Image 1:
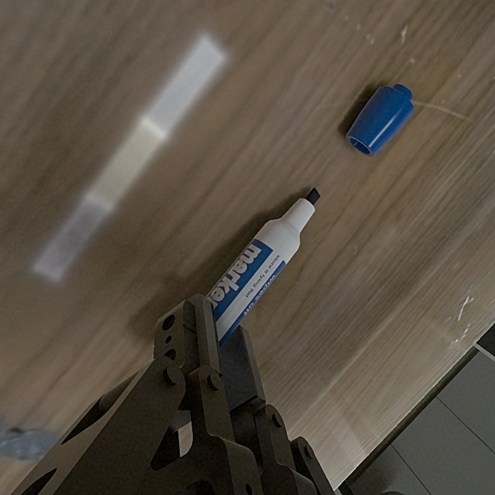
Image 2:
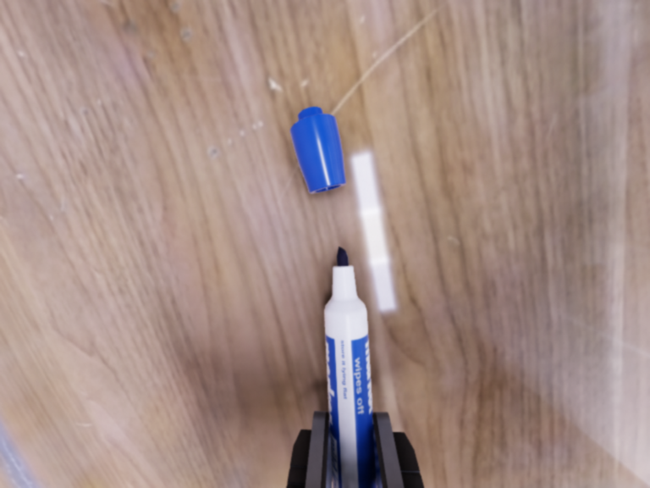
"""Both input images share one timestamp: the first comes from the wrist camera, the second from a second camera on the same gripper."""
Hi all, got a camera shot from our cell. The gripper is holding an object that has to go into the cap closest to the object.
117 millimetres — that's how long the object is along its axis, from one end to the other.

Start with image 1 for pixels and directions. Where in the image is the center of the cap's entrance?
(359,146)

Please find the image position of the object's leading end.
(317,188)

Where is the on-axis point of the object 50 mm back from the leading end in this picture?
(247,275)

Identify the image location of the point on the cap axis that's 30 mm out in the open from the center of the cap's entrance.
(315,201)

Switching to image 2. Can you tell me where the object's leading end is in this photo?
(340,246)

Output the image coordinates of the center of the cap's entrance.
(327,188)

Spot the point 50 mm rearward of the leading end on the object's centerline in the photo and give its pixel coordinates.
(346,363)

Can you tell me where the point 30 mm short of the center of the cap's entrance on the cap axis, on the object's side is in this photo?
(344,260)

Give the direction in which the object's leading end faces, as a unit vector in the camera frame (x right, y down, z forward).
[-0.05, -1.00, 0.05]

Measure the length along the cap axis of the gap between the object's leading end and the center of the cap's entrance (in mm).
24.6 mm

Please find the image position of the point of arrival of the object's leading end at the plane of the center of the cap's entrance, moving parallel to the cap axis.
(327,190)

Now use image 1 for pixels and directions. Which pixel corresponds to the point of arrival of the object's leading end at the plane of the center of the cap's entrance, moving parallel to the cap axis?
(352,143)

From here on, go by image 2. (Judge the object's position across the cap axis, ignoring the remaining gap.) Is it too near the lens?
No

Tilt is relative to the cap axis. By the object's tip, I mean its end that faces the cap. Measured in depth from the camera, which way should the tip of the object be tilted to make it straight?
Toward the camera

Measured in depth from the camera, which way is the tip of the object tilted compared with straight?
Away from the camera

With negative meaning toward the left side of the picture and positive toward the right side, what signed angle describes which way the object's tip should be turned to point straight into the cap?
-10°

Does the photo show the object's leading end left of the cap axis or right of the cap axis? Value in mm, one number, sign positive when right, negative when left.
-0.3
